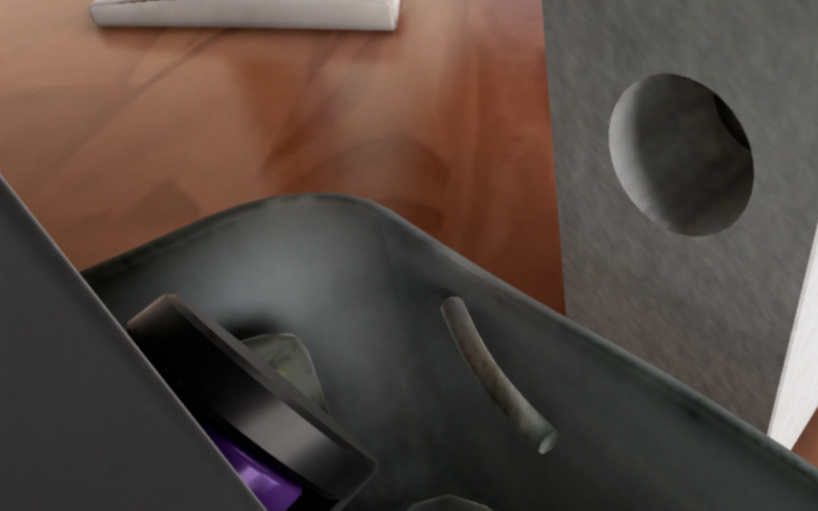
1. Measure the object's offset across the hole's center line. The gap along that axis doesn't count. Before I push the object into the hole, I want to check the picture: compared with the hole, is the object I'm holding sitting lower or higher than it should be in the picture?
higher
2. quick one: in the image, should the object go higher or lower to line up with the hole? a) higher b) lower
b
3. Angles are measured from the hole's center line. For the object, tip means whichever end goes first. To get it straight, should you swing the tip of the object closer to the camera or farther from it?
farther
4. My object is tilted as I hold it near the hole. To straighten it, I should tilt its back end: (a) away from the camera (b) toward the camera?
b
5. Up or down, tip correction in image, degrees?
Down 11°
